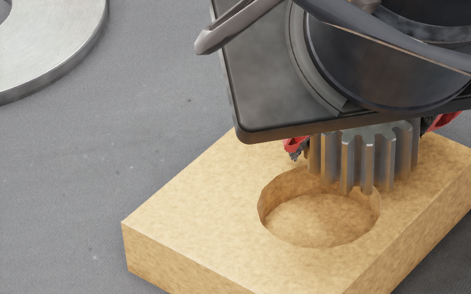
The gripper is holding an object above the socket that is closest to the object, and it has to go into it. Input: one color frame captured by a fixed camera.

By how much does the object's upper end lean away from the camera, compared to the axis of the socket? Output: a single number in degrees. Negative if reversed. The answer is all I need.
-2
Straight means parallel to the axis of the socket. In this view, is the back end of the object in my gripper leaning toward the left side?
No
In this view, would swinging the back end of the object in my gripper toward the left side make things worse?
No
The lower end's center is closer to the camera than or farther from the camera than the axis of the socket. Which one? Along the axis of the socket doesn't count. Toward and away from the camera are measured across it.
Farther
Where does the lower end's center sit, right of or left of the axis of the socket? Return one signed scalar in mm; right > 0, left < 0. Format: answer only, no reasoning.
15.7
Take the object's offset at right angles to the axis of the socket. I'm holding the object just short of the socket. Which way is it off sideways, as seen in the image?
Right.
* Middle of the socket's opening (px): (319, 205)
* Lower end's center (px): (360, 156)
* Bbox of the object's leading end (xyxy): [303, 119, 417, 196]
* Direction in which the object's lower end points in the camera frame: [0.03, 0.74, 0.68]
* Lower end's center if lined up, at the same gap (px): (318, 189)
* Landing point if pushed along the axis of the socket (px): (360, 172)
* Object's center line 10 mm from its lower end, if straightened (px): (360, 135)
